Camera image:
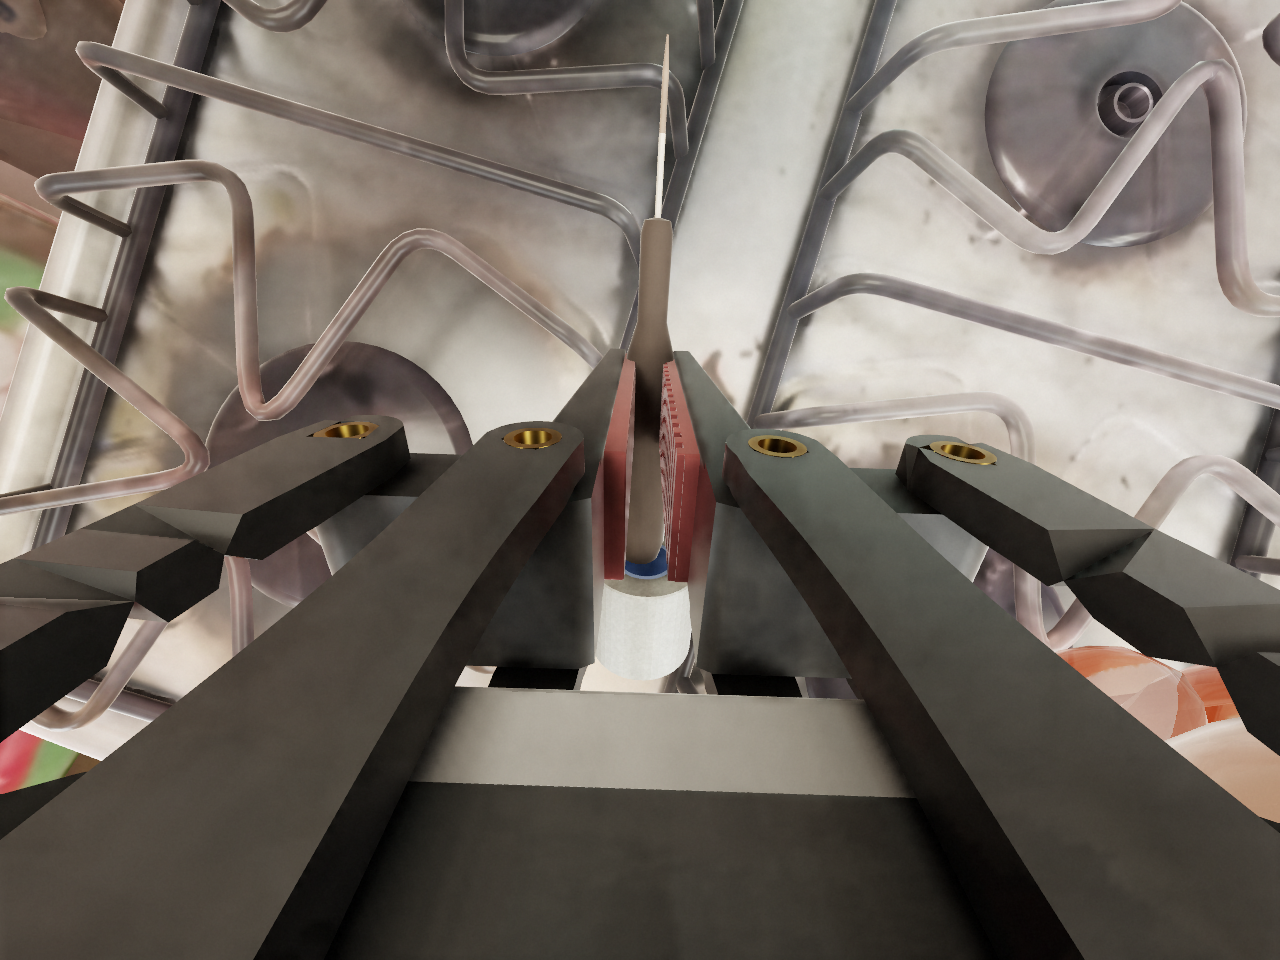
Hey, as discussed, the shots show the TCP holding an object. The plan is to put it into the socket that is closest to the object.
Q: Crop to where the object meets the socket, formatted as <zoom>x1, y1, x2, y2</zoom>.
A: <zoom>540, 390, 790, 640</zoom>
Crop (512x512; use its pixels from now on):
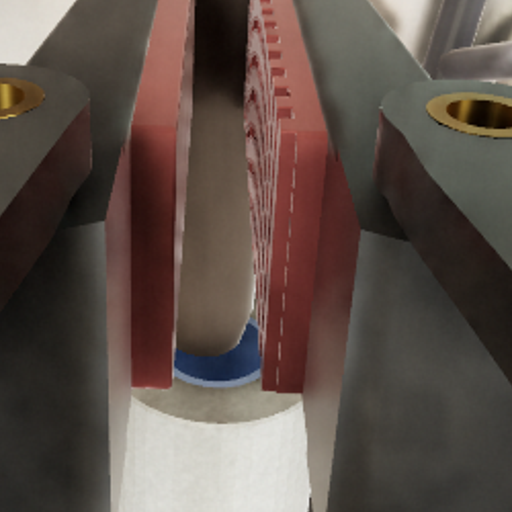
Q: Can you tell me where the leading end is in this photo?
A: (203, 336)
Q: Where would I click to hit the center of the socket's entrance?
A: (215, 346)
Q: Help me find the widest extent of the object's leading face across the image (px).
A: 76 px
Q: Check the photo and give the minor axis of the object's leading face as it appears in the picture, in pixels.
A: 48 px
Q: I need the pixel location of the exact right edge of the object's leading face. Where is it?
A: (242, 339)
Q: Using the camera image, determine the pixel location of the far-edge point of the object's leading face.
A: (205, 313)
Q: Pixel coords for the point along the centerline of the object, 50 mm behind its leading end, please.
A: (220, 39)
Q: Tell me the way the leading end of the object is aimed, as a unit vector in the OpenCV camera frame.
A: [-0.04, 0.87, 0.49]
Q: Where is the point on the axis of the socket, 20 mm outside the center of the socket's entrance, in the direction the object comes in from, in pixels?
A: (222, 238)
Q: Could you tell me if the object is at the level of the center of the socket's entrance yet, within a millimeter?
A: Yes
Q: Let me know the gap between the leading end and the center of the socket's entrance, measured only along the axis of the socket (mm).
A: 0.3 mm
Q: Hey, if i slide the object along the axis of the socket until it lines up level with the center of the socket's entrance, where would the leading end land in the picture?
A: (203, 338)
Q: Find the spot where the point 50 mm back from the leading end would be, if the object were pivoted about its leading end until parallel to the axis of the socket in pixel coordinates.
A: (219, 38)
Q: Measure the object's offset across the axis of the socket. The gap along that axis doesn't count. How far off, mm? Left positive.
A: 2.0 mm
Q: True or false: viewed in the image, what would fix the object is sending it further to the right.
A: True
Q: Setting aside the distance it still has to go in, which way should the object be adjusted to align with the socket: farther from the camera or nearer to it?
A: Nearer
